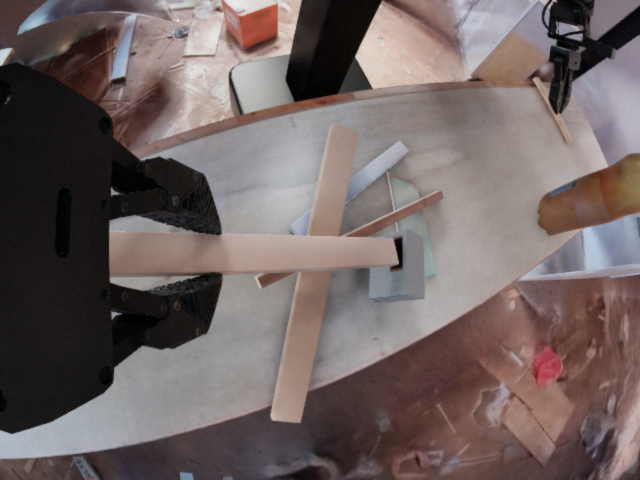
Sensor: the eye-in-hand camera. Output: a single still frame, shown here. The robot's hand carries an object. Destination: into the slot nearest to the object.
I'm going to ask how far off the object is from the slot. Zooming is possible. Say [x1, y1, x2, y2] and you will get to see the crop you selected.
[290, 170, 440, 320]
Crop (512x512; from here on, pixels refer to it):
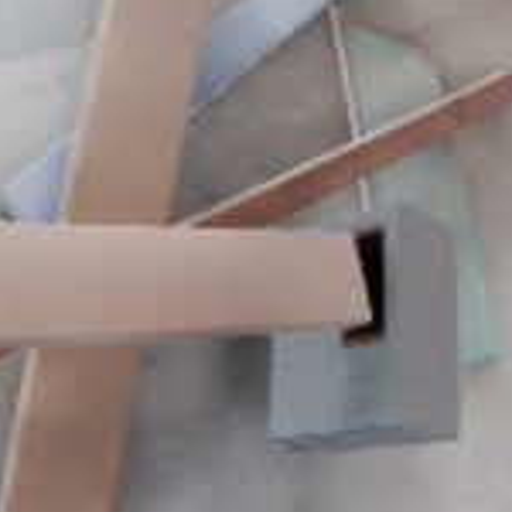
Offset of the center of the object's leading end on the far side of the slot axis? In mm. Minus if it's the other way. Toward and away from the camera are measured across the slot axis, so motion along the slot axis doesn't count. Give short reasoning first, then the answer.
Leading end at [350, 280], slot at [363, 285]
Gap along the axis ≈ 13.9 mm
Pushed straight in, it lands at [378, 290]
Its miss has a component of 16.2 px closer to the camera
Scale that way ≈ 2.49 px/mm
Offset = 16.2 / 2.49 = 6.5 mm
=> -6.5
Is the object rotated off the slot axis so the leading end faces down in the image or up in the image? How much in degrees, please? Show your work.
Leading end at [350, 280]
50 mm back along its center line: [224, 283]
If it were straight, that would be at [231, 237]
The difference has a component of 45.0 px down in the image
At about 3.84 px/mm, that's 45.0 / 3.84 = 11.7 mm
Its rear end leans asin(11.7 / 50) = 14° that way, so its leading end points up in the image
=> 14 deg up
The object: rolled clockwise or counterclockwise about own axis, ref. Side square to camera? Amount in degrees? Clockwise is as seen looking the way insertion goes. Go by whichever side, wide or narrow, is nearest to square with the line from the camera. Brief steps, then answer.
Across its leading end, its midline runs from [340, 236] to [360, 325]
Square to the camera, that would run from [349, 234] to [351, 326]
So it's rolled about 15° counterclockwise
=> 15 deg counterclockwise
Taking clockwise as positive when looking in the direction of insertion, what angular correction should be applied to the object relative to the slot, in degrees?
5°
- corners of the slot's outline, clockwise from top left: [343, 240], [382, 230], [383, 333], [343, 340]
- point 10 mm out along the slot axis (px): [343, 278]
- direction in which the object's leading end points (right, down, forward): [0.82, 0.01, 0.58]
